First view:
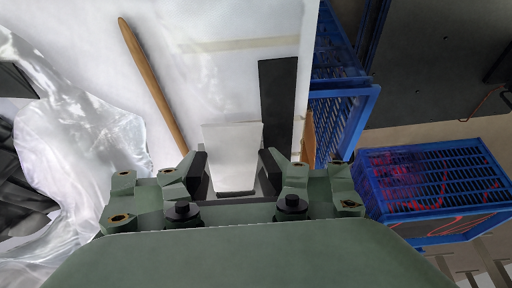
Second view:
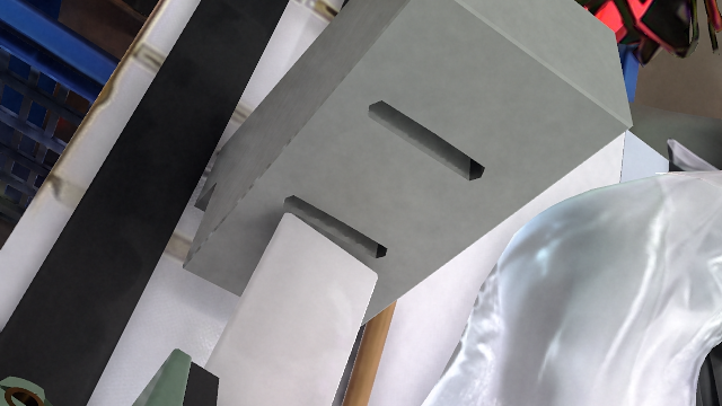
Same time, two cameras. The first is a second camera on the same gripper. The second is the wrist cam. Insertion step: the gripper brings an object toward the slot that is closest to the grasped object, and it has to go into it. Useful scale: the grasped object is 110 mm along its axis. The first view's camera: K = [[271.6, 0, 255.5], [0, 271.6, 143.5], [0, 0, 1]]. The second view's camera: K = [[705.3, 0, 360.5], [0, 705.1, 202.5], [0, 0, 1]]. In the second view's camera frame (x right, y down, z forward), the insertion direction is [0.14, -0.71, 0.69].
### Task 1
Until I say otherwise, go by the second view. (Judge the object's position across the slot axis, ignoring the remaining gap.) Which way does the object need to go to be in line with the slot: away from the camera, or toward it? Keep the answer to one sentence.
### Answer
It needs to go toward the camera.
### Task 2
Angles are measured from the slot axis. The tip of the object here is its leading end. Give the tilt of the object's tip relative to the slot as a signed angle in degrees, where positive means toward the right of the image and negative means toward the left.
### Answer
+9°
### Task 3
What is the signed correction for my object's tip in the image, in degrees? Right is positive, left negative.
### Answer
-9°
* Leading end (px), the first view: (233, 189)
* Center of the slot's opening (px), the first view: (235, 193)
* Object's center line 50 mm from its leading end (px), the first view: (233, 168)
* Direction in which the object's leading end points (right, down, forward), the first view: [-0.06, 0.48, 0.88]
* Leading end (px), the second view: (332, 245)
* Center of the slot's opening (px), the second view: (336, 227)
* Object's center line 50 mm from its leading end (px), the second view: (271, 385)
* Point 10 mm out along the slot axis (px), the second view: (330, 252)
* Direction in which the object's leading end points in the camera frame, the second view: [0.29, -0.68, 0.67]
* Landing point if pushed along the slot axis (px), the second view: (335, 233)
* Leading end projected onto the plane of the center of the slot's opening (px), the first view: (234, 190)
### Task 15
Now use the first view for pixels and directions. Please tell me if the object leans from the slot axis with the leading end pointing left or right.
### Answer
Left
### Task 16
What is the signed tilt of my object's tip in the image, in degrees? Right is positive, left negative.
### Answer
-7°
